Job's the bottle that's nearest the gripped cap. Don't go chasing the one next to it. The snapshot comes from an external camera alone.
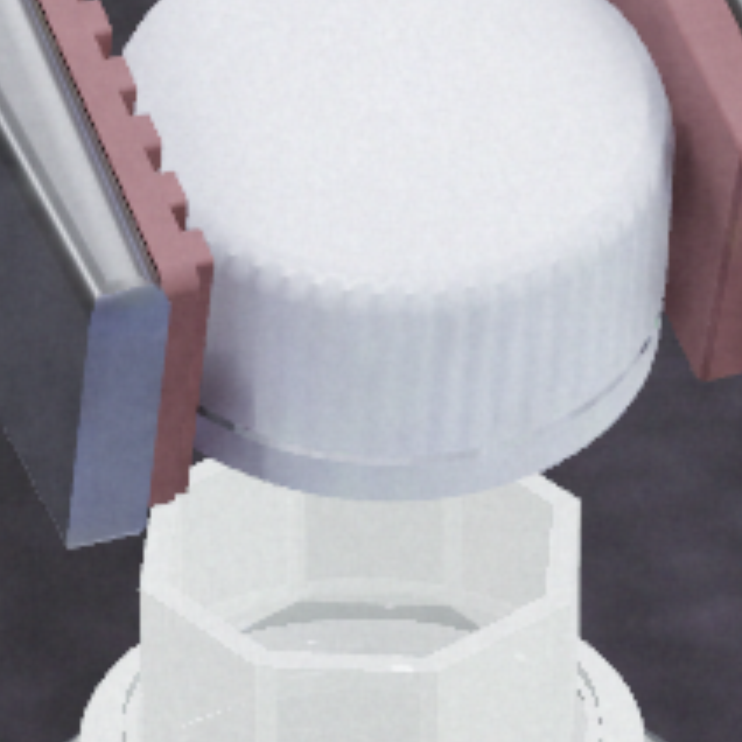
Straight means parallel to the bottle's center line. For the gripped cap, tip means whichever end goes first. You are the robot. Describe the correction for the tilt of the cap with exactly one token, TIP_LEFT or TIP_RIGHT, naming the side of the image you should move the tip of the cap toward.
TIP_RIGHT
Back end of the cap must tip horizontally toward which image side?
Left
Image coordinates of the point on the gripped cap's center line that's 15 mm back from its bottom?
(391, 97)
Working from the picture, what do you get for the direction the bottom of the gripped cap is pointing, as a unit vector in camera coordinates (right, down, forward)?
[-0.02, 0.71, 0.71]
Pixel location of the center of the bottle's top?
(360, 543)
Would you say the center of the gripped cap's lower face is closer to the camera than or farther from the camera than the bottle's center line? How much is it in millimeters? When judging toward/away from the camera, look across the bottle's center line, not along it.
farther, 2.1 mm
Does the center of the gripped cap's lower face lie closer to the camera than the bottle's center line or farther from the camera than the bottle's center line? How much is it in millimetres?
farther, 2.1 mm
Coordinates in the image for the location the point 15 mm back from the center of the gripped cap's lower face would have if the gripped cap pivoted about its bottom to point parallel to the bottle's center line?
(378, 69)
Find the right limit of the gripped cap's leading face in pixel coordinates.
(661, 312)
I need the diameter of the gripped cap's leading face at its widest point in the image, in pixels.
564 px
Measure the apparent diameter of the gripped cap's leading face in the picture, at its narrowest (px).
386 px
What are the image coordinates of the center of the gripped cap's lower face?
(379, 304)
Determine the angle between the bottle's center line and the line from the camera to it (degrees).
55 degrees
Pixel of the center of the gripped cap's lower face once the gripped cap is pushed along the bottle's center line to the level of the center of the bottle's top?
(379, 521)
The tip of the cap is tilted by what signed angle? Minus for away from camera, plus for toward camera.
-9°
